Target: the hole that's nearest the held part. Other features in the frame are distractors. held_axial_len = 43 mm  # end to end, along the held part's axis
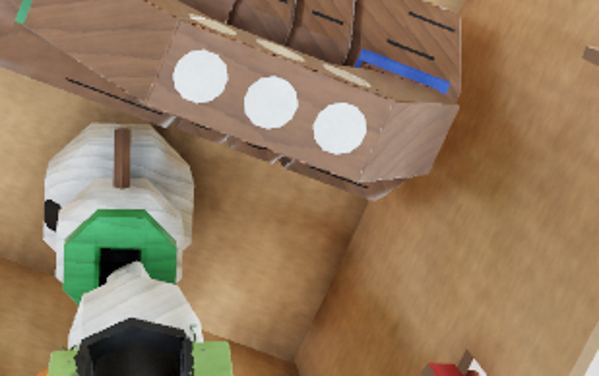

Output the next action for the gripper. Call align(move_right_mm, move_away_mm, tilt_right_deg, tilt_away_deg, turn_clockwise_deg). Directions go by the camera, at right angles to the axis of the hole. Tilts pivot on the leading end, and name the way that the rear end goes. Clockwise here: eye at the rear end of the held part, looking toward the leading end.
align(-2.5, 0.8, 0, -9, 30)

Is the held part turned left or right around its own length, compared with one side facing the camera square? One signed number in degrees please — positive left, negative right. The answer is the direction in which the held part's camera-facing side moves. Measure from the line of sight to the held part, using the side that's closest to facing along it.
+25
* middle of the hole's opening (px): (120, 270)
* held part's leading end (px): (131, 274)
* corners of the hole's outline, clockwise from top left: (97, 247), (144, 248), (142, 292), (95, 291)
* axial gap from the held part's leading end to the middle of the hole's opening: 4 mm
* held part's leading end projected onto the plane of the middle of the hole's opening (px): (131, 266)
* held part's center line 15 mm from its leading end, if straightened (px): (133, 311)
